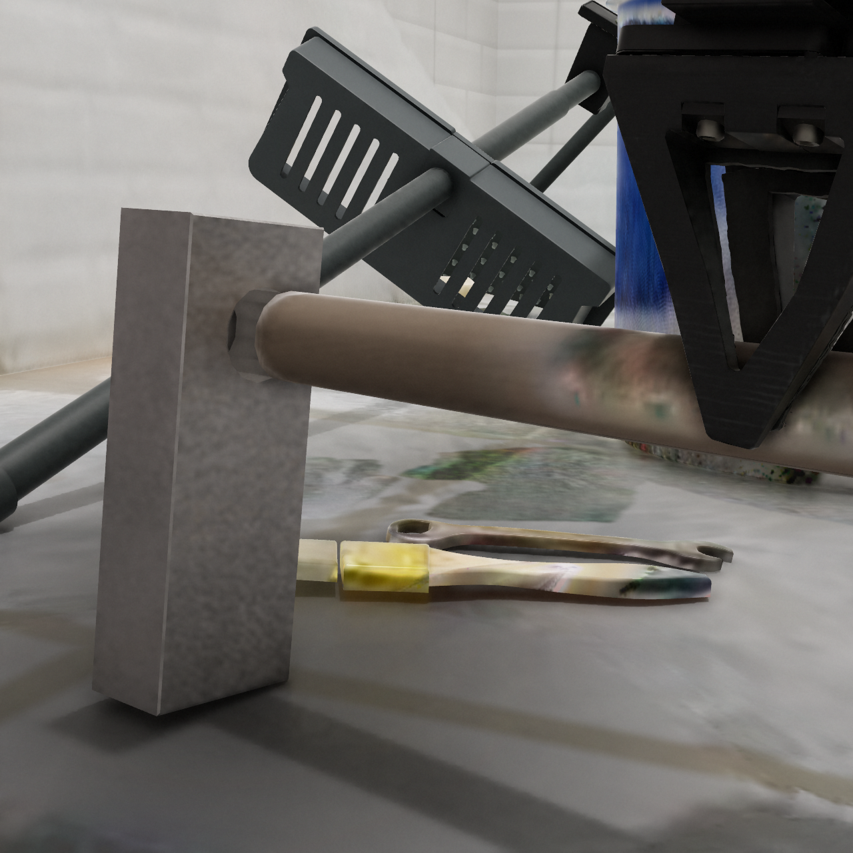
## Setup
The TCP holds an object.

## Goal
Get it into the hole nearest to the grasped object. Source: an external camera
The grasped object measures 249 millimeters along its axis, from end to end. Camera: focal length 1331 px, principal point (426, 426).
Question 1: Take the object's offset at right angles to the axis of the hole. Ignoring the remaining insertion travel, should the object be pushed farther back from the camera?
No.
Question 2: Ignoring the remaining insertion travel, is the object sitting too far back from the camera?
Yes.
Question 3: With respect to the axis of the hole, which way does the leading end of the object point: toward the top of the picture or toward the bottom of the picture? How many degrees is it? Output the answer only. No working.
0°
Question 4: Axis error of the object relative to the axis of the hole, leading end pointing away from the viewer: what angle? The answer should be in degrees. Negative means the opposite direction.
0
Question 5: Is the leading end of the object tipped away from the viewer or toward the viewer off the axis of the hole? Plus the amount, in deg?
0°
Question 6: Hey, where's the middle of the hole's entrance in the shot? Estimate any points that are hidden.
(261, 334)
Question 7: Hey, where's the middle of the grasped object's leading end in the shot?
(286, 336)
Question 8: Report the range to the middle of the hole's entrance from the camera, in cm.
37.9 cm
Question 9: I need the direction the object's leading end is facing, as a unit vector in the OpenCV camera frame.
[-0.79, -0.14, 0.59]
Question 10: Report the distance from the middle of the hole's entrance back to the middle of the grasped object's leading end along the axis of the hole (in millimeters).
1.0 mm
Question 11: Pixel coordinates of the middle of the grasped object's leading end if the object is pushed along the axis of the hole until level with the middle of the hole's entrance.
(283, 335)
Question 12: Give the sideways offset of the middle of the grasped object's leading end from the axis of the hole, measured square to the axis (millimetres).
8.9 mm
